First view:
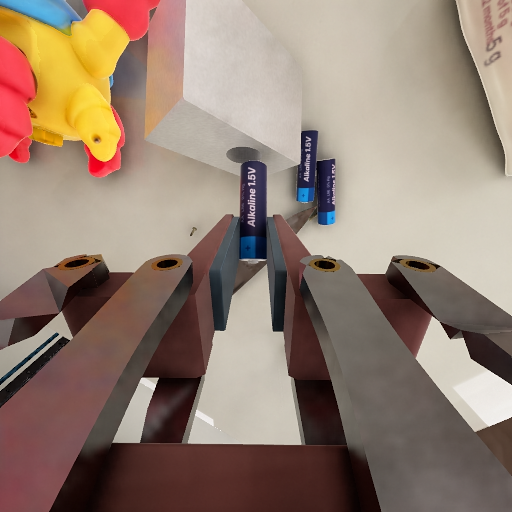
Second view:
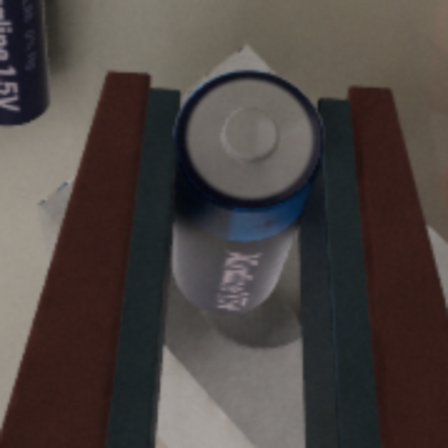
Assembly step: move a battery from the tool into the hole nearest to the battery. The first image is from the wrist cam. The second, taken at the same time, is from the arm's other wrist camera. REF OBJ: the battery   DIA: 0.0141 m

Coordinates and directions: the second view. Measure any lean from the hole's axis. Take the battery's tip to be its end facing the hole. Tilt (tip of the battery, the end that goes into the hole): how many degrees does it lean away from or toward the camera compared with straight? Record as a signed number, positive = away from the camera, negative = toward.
6°
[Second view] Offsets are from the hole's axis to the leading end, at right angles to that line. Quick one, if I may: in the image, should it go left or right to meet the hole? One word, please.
right
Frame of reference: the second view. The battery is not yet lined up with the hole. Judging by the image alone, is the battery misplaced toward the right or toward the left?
Toward the left
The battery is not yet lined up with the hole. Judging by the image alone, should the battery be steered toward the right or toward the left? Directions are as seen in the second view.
Toward the right
